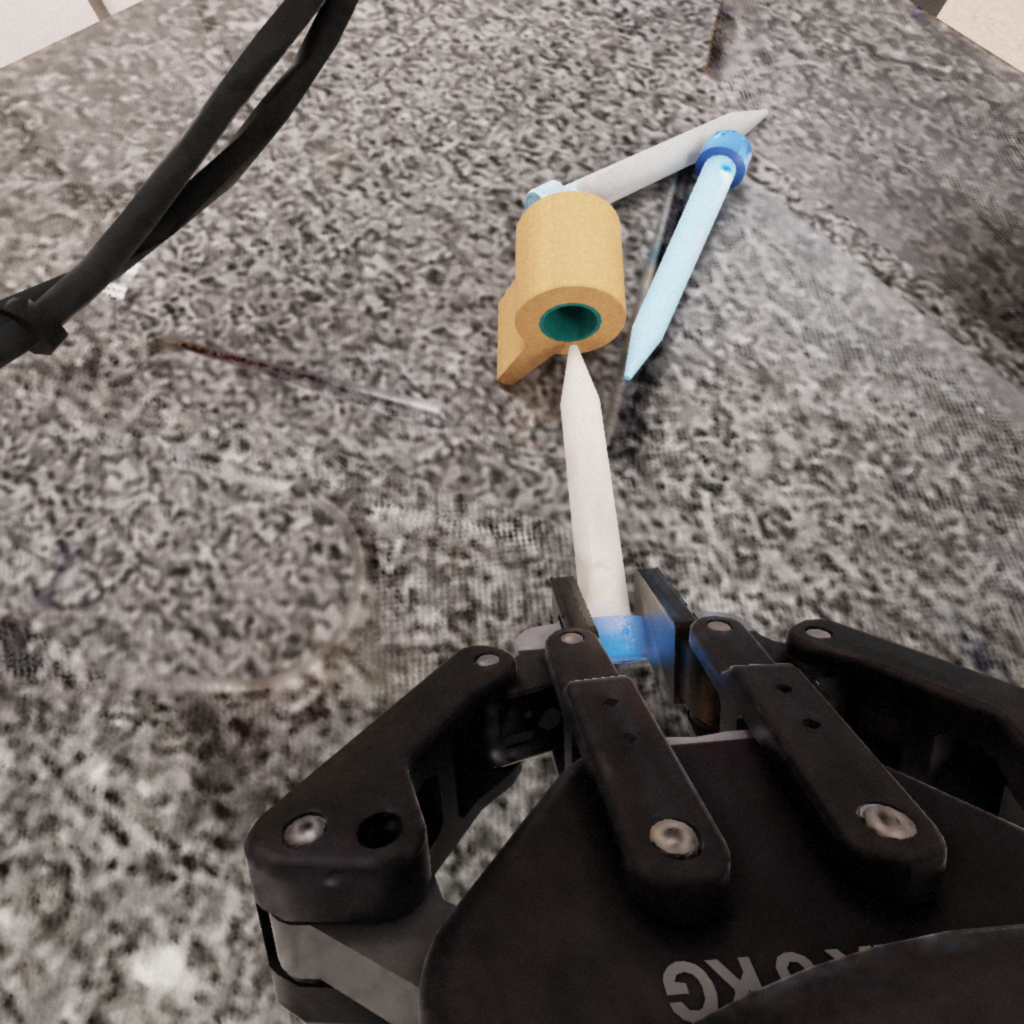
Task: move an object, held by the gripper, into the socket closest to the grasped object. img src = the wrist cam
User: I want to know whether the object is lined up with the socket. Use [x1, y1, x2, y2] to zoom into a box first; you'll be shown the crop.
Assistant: [500, 240, 740, 480]
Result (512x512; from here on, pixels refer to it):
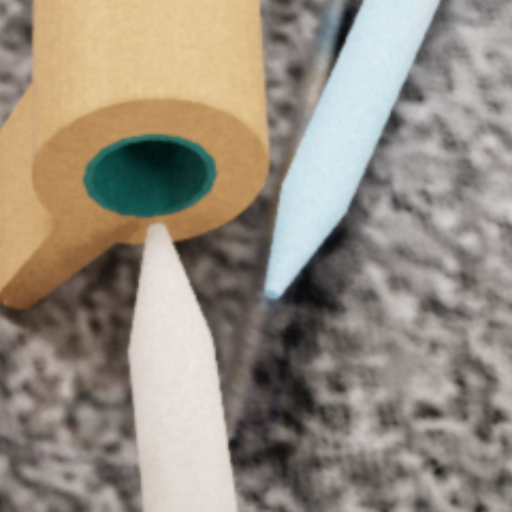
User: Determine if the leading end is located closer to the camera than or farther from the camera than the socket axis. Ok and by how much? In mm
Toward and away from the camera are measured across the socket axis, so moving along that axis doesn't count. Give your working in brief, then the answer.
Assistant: Leading end at (156, 228), socket at (149, 177)
Gap along the axis ≈ 3.7 mm
Pushed straight in, it lands at (156, 209)
Its miss has a component of 32.1 px farther from the camera
Scale that way ≈ 3.83 px/mm
Offset = 32.1 / 3.83 = 8.4 mm
Answer: Farther, 8.4 mm
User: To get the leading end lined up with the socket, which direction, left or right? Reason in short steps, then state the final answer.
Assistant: Leading end at (156, 228), socket at (149, 177)
Gap along the axis ≈ 3.7 mm
Pushed straight in, it lands at (156, 209)
Its miss has a component of 5.5 px right
Scale that way ≈ 6.31 px/mm
Offset = 5.5 / 6.31 = 0.9 mm
Answer: Left
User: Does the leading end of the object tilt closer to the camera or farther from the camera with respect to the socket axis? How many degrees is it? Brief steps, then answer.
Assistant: If it were straight, the object would be seen about 56° from end-on
It's seen about 55° from end-on
Its rear end leans 56 - 55 = 1° closer to the camera, so its leading end points farther from the camera
Answer: Farther, 1 degree
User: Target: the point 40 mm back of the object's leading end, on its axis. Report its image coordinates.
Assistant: (183, 451)
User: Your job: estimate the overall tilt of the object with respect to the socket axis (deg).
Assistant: 5 degrees
